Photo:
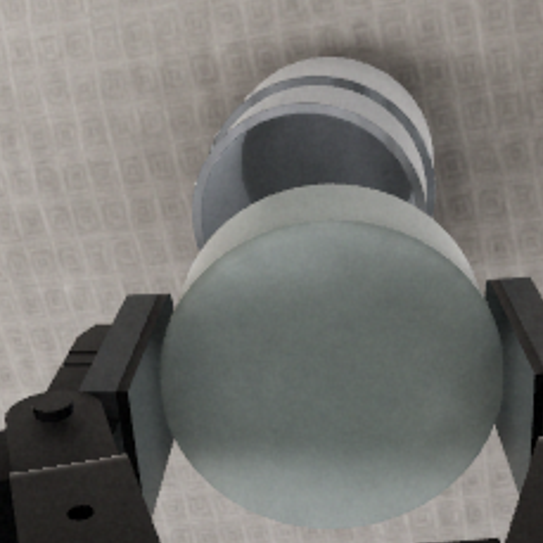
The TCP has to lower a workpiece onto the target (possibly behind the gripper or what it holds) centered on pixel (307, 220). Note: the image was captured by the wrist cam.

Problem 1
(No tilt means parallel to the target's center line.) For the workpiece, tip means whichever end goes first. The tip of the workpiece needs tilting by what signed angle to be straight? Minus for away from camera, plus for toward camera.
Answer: +2°

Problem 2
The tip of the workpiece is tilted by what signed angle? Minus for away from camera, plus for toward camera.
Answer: -2°

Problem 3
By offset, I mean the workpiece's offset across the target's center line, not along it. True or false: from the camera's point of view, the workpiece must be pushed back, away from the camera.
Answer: False

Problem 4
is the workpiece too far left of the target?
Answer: no

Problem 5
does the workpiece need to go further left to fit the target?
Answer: yes

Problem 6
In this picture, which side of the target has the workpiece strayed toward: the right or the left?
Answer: It has strayed toward the right.

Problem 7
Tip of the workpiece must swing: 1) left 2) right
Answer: 2
